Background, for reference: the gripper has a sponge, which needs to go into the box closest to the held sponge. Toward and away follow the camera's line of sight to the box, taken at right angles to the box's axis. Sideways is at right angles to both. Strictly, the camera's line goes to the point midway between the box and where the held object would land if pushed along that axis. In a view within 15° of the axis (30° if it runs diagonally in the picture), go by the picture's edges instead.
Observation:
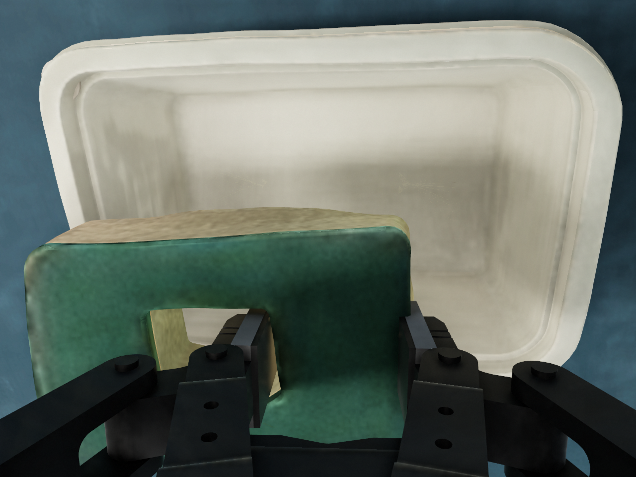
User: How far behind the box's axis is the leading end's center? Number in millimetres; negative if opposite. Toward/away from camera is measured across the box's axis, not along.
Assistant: 30
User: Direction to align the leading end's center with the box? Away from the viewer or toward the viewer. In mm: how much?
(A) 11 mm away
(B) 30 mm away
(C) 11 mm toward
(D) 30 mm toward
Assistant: D
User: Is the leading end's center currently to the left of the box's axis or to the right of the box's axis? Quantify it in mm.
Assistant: 8 mm left
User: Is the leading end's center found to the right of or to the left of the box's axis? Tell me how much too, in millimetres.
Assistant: 8 mm left
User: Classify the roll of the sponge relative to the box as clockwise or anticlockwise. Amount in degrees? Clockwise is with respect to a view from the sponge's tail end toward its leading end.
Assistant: 0.1° clockwise
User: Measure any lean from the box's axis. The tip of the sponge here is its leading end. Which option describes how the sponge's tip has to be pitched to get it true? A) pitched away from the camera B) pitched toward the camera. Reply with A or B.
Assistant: B
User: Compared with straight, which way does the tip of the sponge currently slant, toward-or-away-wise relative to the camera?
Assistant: Away from the camera
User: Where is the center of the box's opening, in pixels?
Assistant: (312, 233)
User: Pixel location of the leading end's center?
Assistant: (245, 314)
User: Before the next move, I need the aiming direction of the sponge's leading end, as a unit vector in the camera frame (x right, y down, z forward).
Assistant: [0.05, -0.21, 0.98]
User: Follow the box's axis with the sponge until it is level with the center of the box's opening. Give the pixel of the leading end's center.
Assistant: (258, 290)
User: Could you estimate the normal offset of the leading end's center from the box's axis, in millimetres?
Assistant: 31
